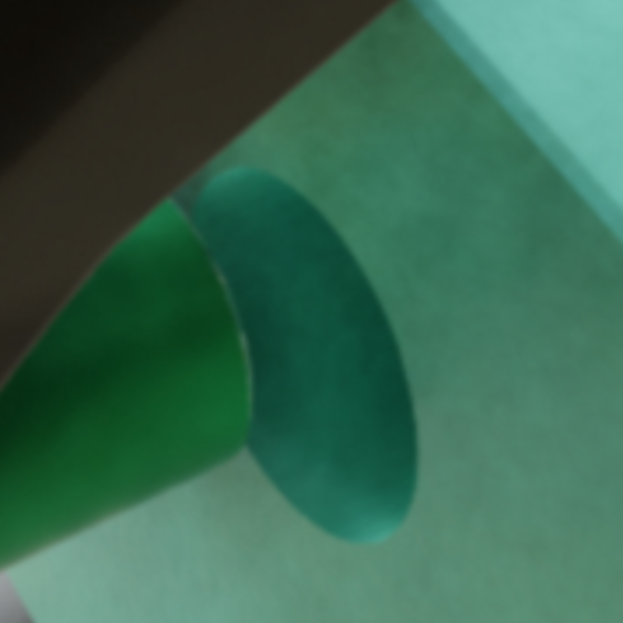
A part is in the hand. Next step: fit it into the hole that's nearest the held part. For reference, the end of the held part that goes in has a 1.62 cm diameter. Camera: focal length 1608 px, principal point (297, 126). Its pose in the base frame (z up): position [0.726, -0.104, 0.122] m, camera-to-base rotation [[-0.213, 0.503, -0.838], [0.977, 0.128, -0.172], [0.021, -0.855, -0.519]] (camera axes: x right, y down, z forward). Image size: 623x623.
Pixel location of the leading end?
(175, 313)
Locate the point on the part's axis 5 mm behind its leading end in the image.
(89, 348)
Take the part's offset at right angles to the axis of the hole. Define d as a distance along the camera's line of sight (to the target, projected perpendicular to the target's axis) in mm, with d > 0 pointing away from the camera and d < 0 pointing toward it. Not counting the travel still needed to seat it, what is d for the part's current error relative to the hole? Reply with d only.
5.7
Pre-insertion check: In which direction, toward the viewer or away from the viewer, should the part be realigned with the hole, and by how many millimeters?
Toward the viewer, 5.7 mm
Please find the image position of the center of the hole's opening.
(292, 356)
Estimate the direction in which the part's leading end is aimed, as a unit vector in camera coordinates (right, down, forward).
[0.81, -0.29, 0.51]
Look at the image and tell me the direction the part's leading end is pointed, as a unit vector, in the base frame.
[-0.74, 0.67, 0.01]
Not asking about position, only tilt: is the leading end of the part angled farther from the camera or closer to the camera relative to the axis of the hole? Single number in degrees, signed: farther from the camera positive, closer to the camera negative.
0
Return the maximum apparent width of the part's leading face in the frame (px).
314 px
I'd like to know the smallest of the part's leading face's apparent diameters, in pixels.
127 px
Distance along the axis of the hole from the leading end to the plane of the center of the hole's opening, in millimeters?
2.4 mm
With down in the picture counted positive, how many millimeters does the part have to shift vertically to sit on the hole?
4.3 mm
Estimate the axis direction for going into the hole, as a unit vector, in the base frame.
[-0.74, 0.67, 0.00]
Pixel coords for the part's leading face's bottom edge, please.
(235, 459)
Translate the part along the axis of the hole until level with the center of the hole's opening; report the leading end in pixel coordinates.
(213, 297)
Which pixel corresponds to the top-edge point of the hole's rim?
(216, 173)
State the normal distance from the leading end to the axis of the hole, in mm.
7.1 mm
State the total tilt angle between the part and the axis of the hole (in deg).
0°
